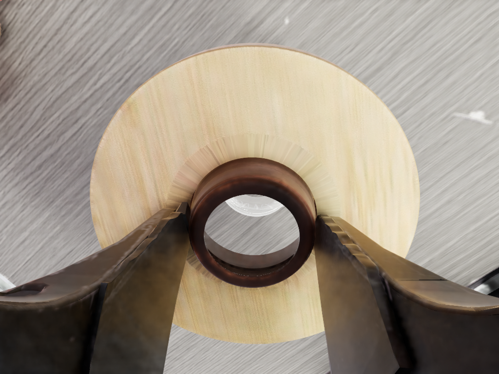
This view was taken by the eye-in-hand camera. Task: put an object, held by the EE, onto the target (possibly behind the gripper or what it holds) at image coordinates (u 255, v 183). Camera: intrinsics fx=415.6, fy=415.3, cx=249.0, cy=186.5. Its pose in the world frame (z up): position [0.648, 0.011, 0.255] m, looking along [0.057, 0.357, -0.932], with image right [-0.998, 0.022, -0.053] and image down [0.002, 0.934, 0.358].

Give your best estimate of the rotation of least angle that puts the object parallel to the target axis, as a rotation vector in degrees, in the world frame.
[2, 1, 0]
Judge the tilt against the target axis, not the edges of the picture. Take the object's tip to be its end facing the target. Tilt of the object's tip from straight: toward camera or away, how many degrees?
Toward, 1.6°
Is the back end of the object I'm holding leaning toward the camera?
No.
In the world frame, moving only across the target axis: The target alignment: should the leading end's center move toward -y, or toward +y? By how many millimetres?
+y, 0.2 mm
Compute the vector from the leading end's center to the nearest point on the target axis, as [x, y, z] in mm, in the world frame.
[0.2, 0.2, 0.0]
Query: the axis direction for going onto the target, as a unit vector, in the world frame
[0.00, 0.00, -1.00]
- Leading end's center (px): (253, 203)
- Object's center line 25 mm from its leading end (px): (251, 234)
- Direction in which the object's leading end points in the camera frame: [0.03, -0.39, 0.92]
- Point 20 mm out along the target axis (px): (253, 200)
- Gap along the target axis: 23.3 mm
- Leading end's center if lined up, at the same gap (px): (253, 204)
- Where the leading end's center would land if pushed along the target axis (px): (255, 183)
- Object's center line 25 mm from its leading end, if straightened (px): (250, 232)
